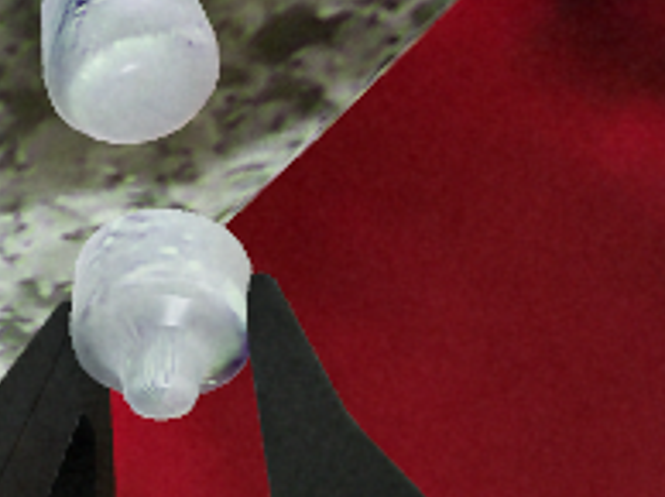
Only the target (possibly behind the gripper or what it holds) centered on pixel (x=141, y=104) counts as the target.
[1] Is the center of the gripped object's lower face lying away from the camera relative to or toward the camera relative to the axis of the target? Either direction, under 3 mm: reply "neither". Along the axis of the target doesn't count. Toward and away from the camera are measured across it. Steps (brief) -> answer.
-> Leading end at (163, 272), target at (141, 104)
Gap along the axis ≈ 32.4 mm
Pushed straight on, it lands at (127, 110)
Its miss has a component of 1.9 px away from the camera
Scale that way ≈ 4.72 px/mm
Offset = 1.9 / 4.72 = 0.4 mm
Answer: neither

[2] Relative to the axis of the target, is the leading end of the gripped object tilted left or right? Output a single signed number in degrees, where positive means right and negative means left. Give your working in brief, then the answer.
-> Leading end at (163, 272)
20 mm back along its center line: (161, 395)
If it were straight, that would be at (194, 407)
The difference has a component of 29.2 px left
At about 8.78 px/mm, that's 29.2 / 8.78 = 3.3 mm
Its rear end leans asin(3.3 / 20) = 9° that way, so its leading end points right
Answer: 9

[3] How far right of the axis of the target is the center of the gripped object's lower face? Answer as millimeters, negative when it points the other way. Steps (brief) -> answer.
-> Leading end at (163, 272), target at (141, 104)
Gap along the axis ≈ 32.4 mm
Pushed straight on, it lands at (127, 110)
Its miss has a component of 14.4 px left
Scale that way ≈ 6.31 px/mm
Offset = 14.4 / 6.31 = 2.3 mm
Answer: -2.3

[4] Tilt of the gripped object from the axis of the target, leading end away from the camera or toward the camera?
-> away

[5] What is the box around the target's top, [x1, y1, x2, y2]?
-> [87, 62, 193, 143]

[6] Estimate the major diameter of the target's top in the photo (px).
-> 107 px

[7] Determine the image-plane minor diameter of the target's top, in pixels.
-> 80 px

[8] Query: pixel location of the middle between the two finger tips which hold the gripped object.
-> (173, 316)

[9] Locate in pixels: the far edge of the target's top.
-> (149, 142)

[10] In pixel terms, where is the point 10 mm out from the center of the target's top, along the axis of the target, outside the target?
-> (151, 148)
